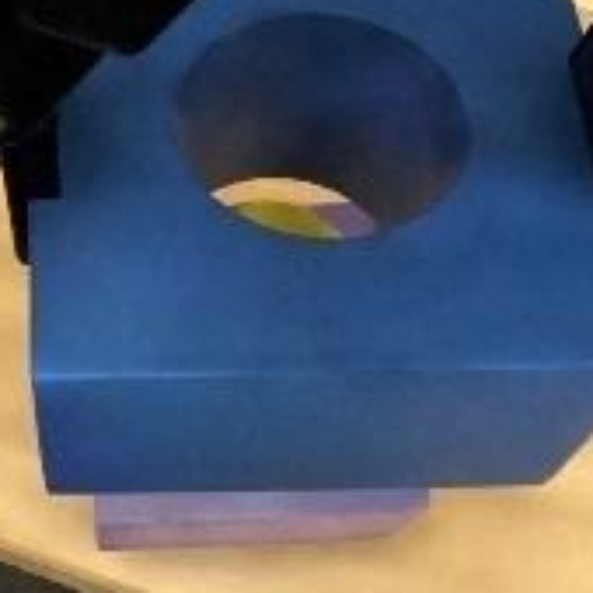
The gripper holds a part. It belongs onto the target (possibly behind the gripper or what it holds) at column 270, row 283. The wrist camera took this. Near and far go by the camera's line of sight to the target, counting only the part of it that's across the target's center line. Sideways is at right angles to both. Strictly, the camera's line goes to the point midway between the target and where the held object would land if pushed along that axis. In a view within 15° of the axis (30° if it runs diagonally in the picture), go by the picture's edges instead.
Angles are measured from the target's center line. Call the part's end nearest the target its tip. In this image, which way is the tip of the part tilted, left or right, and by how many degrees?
Right, 4 degrees

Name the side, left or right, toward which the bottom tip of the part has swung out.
right

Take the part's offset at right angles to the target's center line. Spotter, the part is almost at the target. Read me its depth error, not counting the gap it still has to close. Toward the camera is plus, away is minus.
+15.5 mm

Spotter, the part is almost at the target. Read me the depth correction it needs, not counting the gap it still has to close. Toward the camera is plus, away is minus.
-15.5 mm

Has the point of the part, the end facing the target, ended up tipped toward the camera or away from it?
Toward the camera

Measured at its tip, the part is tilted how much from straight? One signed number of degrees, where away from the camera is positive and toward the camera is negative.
-8°

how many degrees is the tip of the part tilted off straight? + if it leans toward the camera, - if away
+8°
